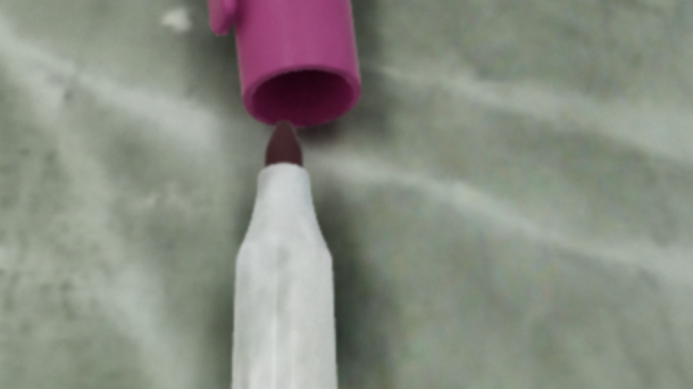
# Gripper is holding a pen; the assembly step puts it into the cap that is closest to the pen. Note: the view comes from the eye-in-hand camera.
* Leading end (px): (283, 122)
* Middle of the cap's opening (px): (302, 98)
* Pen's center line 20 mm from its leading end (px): (284, 328)
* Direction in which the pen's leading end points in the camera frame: [0.02, -0.79, 0.61]
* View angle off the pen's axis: 55 degrees
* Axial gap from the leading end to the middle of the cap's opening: 4.5 mm
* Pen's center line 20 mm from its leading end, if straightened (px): (306, 333)
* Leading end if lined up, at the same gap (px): (307, 140)
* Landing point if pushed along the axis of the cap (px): (279, 79)

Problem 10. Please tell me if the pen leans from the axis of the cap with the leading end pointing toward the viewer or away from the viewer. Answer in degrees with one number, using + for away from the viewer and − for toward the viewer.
+4

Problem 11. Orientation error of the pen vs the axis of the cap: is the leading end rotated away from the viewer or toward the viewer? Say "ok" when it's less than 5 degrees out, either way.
ok

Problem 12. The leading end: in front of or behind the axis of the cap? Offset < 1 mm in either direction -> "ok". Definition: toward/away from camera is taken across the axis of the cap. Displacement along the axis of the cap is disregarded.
In front

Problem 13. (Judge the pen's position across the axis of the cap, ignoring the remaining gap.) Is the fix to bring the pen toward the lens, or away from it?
Away from the lens, 3.5 mm.

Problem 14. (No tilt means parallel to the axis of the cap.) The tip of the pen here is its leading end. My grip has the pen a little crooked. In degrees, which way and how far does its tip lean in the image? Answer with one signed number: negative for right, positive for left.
-5°

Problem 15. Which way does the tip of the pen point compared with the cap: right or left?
Right
